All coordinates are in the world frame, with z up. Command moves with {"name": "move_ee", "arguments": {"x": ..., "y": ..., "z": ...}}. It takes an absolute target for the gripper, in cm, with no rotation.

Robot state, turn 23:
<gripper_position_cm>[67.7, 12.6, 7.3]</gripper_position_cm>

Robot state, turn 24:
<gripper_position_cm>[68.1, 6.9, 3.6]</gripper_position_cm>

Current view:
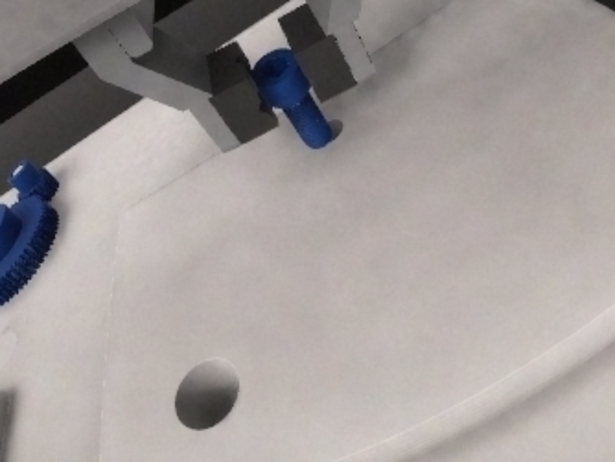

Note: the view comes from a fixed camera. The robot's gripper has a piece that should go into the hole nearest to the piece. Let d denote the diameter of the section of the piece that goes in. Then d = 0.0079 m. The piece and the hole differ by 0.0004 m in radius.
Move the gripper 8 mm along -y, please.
{"name": "move_ee", "arguments": {"x": 68.1, "y": 6.1, "z": 3.6}}

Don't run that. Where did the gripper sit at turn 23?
[67.7, 12.6, 7.3]
